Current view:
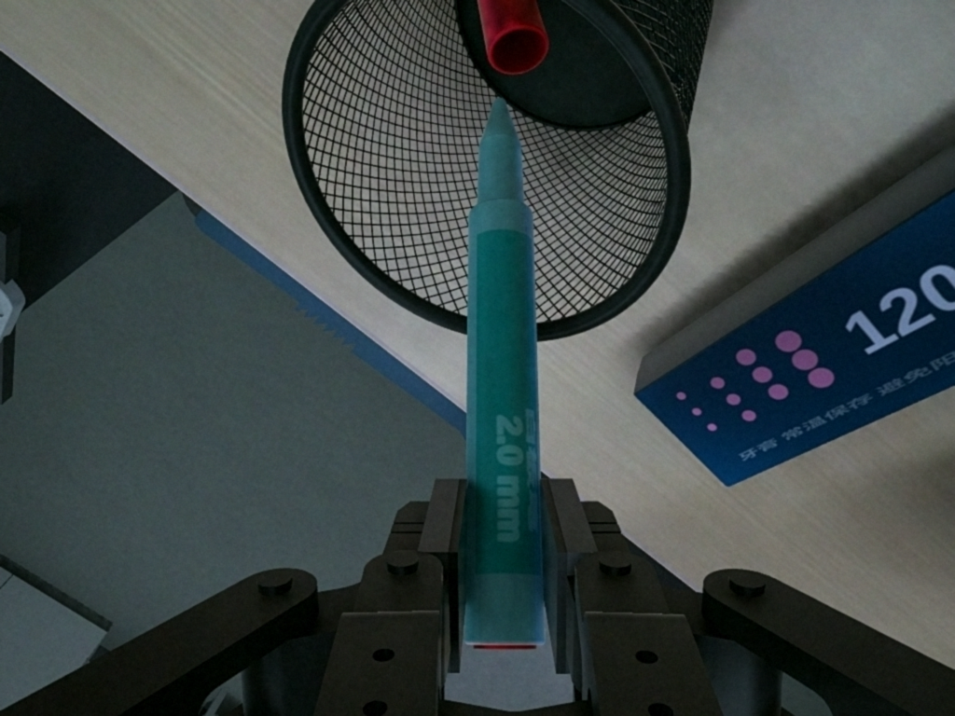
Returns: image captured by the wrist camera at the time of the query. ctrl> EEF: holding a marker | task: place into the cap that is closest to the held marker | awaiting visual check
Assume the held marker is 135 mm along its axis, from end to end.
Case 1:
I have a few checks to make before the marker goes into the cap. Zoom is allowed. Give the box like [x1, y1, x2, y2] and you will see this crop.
[400, 0, 600, 200]
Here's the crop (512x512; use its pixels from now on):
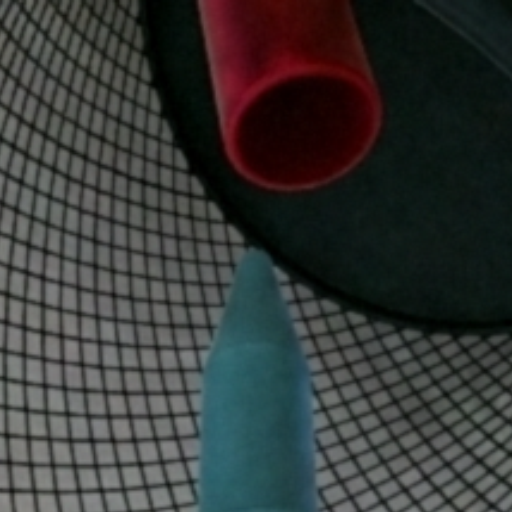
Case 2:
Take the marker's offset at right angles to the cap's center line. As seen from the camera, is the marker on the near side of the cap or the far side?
far
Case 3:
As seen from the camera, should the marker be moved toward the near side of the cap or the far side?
near
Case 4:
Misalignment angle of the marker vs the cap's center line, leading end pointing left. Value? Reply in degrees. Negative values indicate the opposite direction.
-10
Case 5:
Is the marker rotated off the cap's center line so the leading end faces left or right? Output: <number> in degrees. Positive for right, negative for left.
+10
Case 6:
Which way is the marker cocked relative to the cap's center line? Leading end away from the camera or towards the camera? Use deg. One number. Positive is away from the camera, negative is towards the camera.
-1
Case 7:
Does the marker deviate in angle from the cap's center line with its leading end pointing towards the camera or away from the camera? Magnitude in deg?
towards, 1 degree
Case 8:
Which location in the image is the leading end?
(255, 257)
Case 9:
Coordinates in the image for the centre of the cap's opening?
(303, 131)
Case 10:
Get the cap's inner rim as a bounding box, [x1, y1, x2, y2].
[238, 75, 369, 182]
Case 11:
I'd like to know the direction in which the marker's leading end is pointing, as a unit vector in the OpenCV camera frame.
[0.00, -0.93, 0.36]
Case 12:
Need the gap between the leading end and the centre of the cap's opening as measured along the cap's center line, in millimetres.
11.6 mm
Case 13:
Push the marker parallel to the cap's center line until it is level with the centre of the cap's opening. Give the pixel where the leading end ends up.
(236, 175)
